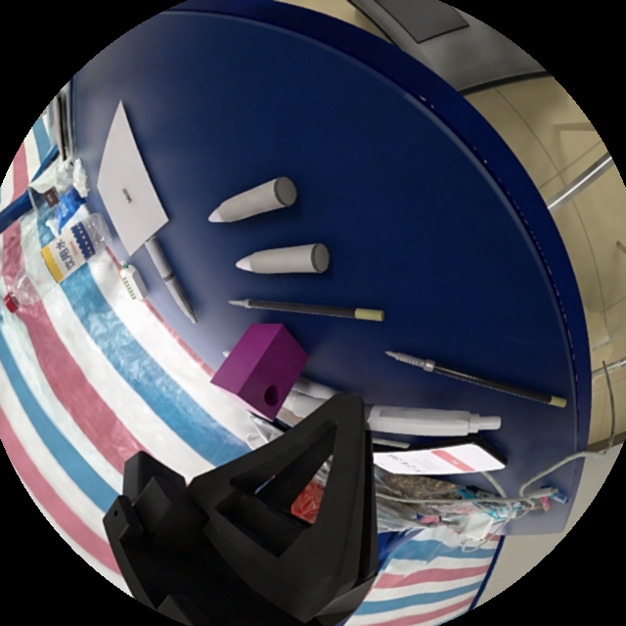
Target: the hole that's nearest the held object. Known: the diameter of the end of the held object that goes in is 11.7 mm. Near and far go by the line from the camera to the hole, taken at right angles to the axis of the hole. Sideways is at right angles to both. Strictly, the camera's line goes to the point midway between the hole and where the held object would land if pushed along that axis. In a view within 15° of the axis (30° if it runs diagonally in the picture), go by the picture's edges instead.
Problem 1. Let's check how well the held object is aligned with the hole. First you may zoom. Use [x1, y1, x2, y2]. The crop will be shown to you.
[240, 350, 340, 450]
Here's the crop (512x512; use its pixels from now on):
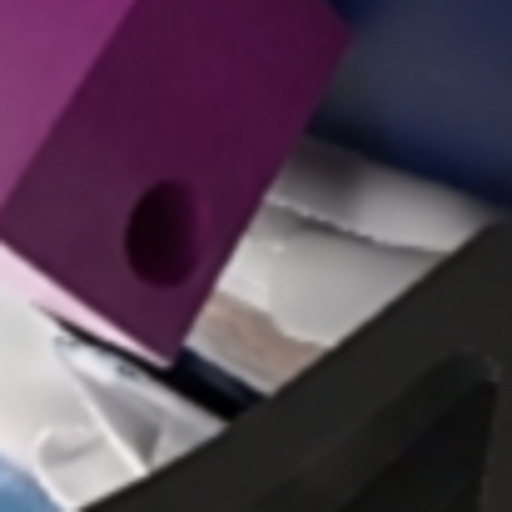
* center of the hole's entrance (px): (169, 233)
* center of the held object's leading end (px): (302, 284)
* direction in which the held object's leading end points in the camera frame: [-0.81, 0.08, 0.57]
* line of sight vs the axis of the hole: 43°
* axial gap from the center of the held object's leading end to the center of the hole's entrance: 20 mm
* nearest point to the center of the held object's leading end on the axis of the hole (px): (293, 273)
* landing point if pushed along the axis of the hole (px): (179, 243)
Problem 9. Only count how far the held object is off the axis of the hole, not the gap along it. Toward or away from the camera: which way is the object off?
Away from the camera
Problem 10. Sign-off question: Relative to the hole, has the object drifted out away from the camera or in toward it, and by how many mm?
Out away from the camera, 2 mm
